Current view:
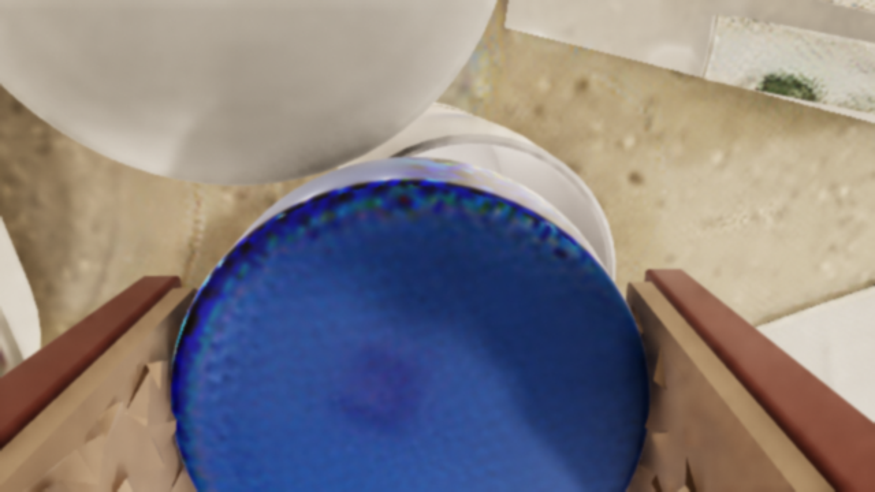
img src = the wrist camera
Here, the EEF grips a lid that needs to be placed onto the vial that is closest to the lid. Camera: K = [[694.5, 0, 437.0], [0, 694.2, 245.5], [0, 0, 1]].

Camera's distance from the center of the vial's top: 8.2 cm
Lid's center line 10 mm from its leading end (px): (410, 416)
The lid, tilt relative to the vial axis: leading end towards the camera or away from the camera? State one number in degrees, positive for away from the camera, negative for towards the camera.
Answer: 4
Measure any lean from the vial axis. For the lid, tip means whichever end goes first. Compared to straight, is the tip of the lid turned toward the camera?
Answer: No
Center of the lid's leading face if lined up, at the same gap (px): (494, 346)
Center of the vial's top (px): (468, 288)
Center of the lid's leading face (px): (414, 362)
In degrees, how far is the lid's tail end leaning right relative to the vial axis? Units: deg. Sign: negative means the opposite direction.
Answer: -7
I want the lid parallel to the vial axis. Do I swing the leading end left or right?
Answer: Left
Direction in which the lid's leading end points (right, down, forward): [0.00, -0.29, 0.96]
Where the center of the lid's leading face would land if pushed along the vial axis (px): (401, 301)
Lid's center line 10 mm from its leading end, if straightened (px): (426, 419)
